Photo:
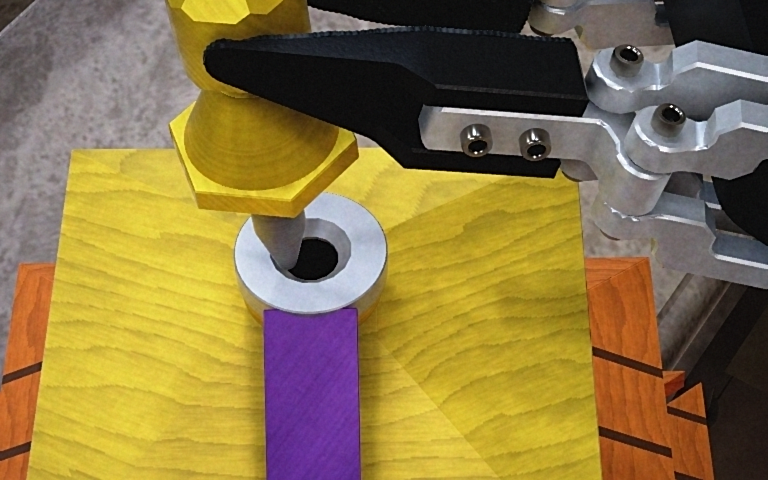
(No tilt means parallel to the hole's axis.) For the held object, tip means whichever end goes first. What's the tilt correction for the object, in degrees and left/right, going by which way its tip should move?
4° left

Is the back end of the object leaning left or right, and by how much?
Left, 4°

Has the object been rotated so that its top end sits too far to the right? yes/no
no

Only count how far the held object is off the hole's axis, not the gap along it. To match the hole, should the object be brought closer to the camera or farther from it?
Farther

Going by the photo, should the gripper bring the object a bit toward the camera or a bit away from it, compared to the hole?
A bit away from the camera, 3.0 mm.

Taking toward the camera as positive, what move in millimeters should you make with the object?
-3.0 mm

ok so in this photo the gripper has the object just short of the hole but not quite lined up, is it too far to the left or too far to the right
too far to the left
